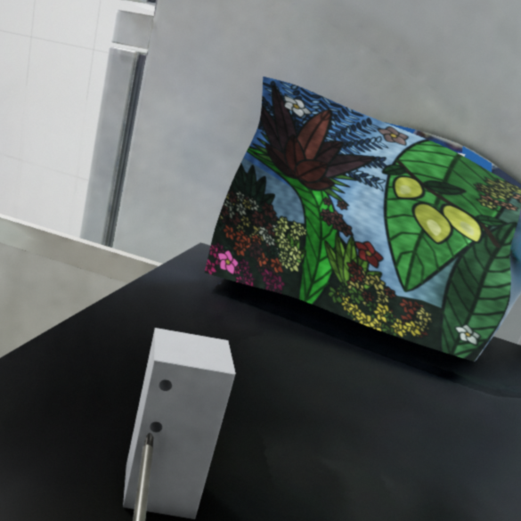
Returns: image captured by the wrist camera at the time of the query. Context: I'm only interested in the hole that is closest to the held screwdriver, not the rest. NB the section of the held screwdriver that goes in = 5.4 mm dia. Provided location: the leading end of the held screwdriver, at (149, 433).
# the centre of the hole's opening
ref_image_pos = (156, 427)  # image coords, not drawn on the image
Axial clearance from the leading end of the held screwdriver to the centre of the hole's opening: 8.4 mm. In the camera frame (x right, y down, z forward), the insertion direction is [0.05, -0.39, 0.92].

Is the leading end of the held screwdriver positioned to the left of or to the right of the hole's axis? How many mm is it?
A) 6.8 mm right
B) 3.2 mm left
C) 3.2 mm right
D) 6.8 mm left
B

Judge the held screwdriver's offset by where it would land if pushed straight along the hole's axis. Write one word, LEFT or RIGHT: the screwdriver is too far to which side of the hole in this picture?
LEFT

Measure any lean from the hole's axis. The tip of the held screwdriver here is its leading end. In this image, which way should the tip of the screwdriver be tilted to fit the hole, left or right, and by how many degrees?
Left, 3.5 degrees

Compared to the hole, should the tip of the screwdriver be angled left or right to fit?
Left.

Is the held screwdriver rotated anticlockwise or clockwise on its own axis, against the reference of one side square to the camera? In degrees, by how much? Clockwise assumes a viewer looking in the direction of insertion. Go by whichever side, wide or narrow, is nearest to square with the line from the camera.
Hard to tell from this view: somewhere between 16.0 degrees clockwise and 13.0 degrees anticlockwise. I'd look again from closer, or from another side.
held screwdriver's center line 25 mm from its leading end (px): (145, 464)
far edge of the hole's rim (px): (155, 432)
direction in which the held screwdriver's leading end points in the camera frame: [0.11, -0.38, 0.92]
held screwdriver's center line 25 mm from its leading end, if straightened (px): (149, 465)
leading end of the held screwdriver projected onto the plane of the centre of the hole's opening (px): (150, 424)
